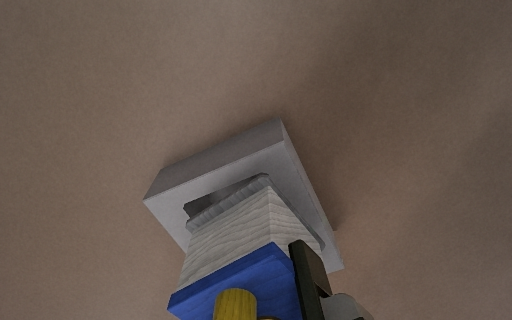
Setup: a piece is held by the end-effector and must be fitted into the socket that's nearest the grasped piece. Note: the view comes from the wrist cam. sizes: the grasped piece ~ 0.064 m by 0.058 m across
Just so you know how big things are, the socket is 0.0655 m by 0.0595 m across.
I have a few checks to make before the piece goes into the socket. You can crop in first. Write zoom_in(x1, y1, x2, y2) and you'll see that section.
zoom_in(130, 60, 390, 320)
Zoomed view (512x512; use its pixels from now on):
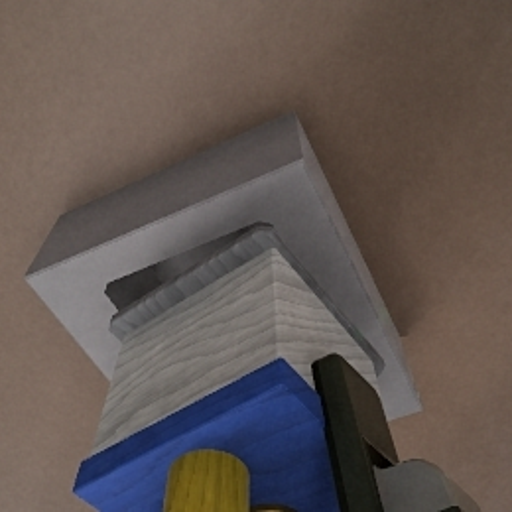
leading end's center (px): (249, 340)
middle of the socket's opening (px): (228, 326)
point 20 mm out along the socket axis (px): (226, 371)
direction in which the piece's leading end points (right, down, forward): [0.01, -0.48, 0.87]
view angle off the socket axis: 42°
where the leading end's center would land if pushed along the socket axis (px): (249, 305)
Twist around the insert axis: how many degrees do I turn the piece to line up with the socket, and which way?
11°, clockwise
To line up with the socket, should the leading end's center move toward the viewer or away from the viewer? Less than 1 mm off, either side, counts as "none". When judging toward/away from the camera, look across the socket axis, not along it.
away
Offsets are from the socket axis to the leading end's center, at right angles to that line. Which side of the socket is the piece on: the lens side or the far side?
the lens side
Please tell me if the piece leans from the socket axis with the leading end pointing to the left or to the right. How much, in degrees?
0°
